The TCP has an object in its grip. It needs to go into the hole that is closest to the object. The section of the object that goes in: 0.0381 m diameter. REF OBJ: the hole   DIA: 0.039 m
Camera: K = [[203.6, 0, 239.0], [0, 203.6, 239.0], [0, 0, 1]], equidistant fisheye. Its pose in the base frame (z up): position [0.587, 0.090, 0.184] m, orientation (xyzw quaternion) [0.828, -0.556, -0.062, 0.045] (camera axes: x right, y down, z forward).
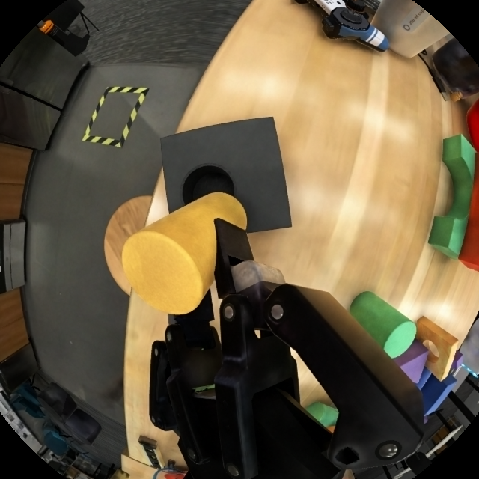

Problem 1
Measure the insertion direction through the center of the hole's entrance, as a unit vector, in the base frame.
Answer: [0.00, 0.00, -1.00]
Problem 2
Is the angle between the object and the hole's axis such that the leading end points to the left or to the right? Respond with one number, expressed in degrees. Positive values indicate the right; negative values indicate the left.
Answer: 11
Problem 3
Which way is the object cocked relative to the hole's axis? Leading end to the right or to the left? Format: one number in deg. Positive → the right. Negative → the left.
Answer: 11
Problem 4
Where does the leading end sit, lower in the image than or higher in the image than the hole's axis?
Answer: lower
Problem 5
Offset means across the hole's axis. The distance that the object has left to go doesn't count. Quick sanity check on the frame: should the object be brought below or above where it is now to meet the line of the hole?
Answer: Above
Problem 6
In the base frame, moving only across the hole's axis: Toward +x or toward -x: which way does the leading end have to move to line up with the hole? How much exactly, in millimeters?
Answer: 14.6 mm +x
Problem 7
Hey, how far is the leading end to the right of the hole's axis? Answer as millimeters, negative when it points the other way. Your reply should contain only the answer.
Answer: 10.4
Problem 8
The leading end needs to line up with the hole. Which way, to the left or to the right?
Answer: left
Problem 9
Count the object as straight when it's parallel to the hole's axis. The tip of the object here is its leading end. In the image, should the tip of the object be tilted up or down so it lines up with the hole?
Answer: down
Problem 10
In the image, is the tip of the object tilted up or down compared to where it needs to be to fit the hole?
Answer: up
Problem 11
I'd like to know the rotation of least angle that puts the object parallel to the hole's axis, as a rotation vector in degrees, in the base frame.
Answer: [5, 18, 0]
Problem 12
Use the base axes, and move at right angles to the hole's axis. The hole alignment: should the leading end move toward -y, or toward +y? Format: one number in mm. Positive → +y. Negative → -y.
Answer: 17.1
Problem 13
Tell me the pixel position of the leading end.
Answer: (220, 219)
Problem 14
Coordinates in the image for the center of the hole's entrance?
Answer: (207, 191)
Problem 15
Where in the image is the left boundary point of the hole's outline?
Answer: (182, 192)
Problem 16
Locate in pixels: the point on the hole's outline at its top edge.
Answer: (207, 165)
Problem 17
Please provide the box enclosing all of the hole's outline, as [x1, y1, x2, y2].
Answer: [182, 165, 234, 218]
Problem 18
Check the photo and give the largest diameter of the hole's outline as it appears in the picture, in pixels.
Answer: 53
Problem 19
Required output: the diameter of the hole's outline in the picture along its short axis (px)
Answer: 51
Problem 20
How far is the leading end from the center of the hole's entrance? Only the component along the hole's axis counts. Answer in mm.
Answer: Unclear when looking along the axis: probably 0 to 15 mm. A look from the side would settle it.
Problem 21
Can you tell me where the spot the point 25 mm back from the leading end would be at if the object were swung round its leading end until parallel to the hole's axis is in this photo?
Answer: (213, 221)
